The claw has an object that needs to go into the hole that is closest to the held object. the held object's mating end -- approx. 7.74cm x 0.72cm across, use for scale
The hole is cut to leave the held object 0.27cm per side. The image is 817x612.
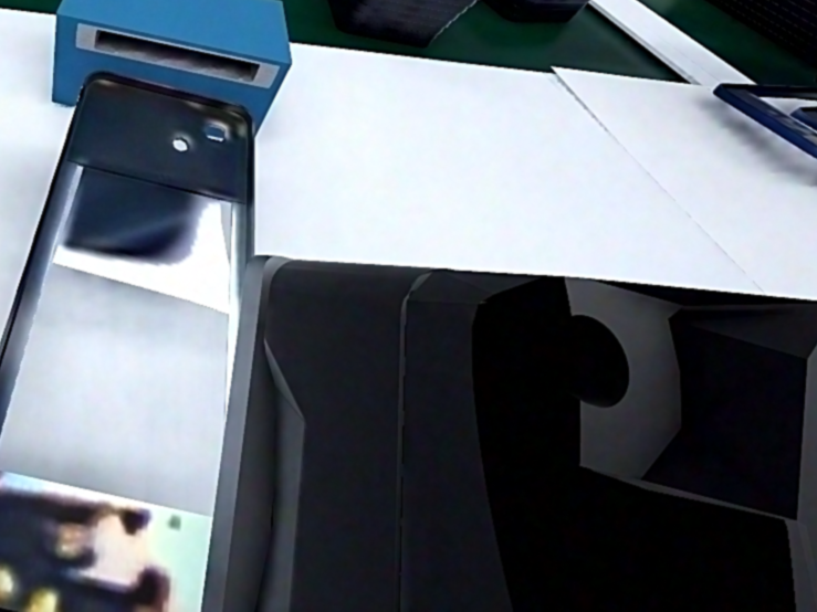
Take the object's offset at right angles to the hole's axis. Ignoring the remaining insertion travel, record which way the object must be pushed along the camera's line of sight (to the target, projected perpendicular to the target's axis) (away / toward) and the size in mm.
Away, 3 mm
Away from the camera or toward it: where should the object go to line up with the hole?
Away from it
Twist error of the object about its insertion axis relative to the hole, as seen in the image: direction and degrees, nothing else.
clockwise 3°
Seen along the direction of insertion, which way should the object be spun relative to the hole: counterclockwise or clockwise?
It should be spun counterclockwise.
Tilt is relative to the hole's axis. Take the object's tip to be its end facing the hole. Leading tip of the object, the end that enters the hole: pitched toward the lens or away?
Toward the lens
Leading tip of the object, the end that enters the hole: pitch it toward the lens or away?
Away
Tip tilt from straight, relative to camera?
6° toward the camera.
